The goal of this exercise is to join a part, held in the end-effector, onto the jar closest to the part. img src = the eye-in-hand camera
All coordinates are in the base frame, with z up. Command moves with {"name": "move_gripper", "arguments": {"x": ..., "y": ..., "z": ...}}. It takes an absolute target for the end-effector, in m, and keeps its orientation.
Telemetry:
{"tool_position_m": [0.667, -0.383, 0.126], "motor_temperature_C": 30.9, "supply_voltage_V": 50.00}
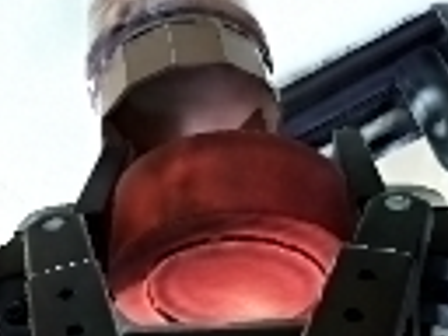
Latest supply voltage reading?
50.00 V
